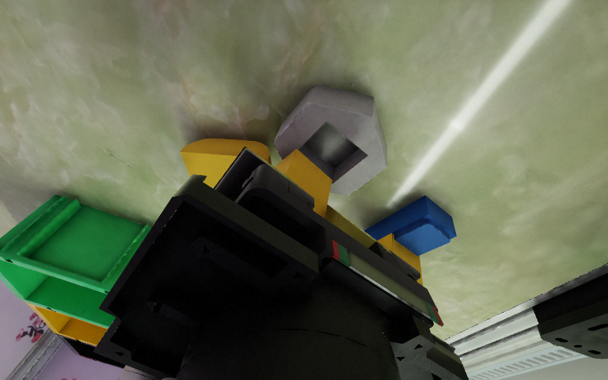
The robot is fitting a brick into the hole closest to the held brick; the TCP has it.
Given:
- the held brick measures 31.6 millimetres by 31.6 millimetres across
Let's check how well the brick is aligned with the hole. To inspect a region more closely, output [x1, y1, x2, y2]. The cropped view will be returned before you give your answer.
[220, 60, 430, 270]
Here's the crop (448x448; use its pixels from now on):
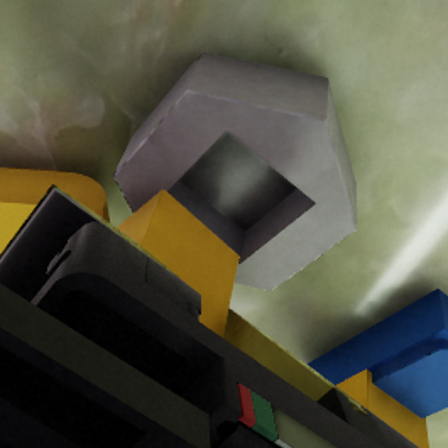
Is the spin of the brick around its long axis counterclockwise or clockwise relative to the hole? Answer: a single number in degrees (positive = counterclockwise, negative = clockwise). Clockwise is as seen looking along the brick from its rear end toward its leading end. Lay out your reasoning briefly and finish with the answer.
Across its leading end, its midline runs from (129, 216) to (204, 279)
Matched to the hole, that would run from (126, 219) to (207, 277)
So it's rolled about 5° clockwise
Answer: -5
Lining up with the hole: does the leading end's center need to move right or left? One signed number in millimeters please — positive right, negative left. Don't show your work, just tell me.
15.1
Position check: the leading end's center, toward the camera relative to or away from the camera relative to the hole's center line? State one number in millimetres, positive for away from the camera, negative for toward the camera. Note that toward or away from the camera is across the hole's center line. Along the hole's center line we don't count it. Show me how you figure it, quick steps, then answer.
Leading end at (167, 249), hole at (233, 203)
Gap along the axis ≈ 2.6 mm
Pushed straight in, it lands at (169, 244)
Its miss has a component of 56.1 px away from the camera
Scale that way ≈ 2.63 px/mm
Offset = 56.1 / 2.63 = 21.3 mm
Answer: 21.3
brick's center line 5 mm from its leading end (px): (164, 259)
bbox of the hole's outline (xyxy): [155, 130, 316, 264]
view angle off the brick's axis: 42°
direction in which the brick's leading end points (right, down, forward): [0.20, -0.66, 0.72]
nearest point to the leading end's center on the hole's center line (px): (232, 208)
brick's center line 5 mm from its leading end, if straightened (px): (164, 259)
